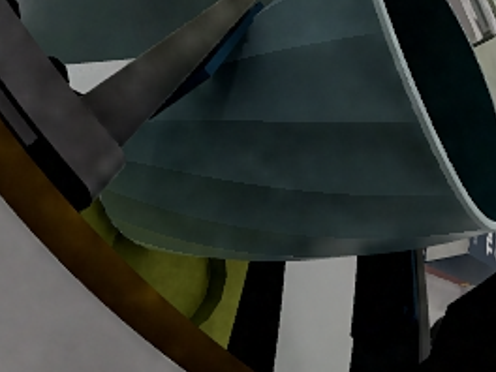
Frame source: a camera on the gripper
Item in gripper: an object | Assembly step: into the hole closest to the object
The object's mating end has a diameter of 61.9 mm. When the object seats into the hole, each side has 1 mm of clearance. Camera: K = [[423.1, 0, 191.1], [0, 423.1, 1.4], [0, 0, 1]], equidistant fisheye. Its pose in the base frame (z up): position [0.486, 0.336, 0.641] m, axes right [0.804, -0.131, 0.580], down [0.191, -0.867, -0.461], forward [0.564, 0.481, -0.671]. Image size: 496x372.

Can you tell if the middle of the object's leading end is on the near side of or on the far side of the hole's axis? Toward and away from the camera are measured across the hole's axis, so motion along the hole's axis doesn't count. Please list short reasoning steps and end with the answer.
Leading end at (158, 183), hole at (171, 271)
Gap along the axis ≈ 13.9 mm
Pushed straight in, it lands at (142, 187)
Its miss has a component of 21.8 px to the near side
Scale that way ≈ 1.91 px/mm
Offset = 21.8 / 1.91 = 11.4 mm
Final answer: Near side
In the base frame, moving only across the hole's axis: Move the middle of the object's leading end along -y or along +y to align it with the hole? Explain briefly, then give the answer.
Move toward the bottom of the picture ≈ 40.4 mm, along [-0.04, -1.00, 0.00]
Move to the far side ≈ 11.4 mm, along [1.00, -0.04, 0.00]
y: 40.4 × -1.0 + 11.4 × -0.04 = -40.9 mm
Final answer: -y
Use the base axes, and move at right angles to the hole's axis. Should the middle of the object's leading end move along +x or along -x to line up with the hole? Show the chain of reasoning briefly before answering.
Move toward the bottom of the picture ≈ 40.4 mm, along [-0.04, -1.00, 0.00]
Move to the far side ≈ 11.4 mm, along [1.00, -0.04, 0.00]
x: 40.4 × -0.04 + 11.4 × 1.0 = 9.8 mm
Final answer: +x
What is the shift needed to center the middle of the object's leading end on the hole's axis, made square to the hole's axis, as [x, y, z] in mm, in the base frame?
[9.6, -40.9, 0.0]
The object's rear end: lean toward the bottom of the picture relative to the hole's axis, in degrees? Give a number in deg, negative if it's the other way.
-2
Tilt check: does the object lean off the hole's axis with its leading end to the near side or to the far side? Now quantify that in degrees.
Near side, 4°
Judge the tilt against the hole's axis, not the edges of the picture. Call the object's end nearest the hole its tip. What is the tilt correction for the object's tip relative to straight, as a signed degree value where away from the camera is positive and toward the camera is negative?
+4°
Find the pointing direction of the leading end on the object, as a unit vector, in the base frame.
[-0.07, -0.04, -1.00]
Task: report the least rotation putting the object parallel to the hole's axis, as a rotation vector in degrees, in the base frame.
[2, -4, 0]
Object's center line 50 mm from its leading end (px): (242, 156)
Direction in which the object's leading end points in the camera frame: [-0.63, 0.48, 0.61]
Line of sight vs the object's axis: 37°
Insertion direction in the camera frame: [-0.58, 0.46, 0.67]
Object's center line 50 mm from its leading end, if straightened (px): (236, 162)
